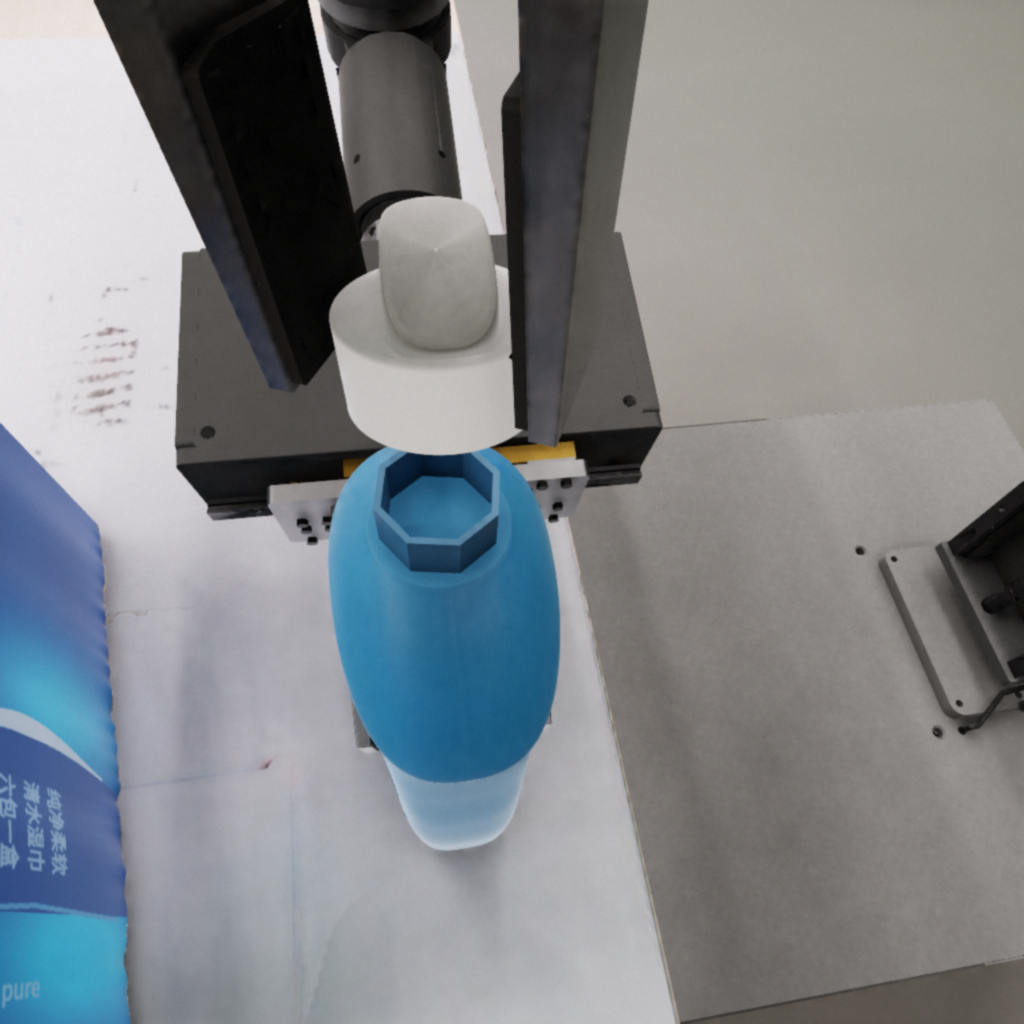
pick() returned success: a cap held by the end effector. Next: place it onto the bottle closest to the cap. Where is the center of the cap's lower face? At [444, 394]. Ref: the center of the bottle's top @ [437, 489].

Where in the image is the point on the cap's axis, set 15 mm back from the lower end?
[439, 310]
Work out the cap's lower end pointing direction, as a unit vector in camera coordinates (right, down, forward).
[-0.01, 0.73, 0.69]
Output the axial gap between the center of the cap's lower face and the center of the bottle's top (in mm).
32
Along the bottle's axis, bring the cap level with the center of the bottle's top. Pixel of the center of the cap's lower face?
[448, 495]
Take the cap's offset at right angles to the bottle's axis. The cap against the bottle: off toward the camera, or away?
toward the camera
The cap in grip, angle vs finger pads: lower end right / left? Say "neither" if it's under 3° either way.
neither
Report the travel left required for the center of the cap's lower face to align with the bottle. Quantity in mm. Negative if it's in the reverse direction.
2
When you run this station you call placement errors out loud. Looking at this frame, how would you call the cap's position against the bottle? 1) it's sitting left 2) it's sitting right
2
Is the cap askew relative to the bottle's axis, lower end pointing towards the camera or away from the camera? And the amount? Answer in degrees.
17° towards
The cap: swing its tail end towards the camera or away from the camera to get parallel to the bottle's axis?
Towards
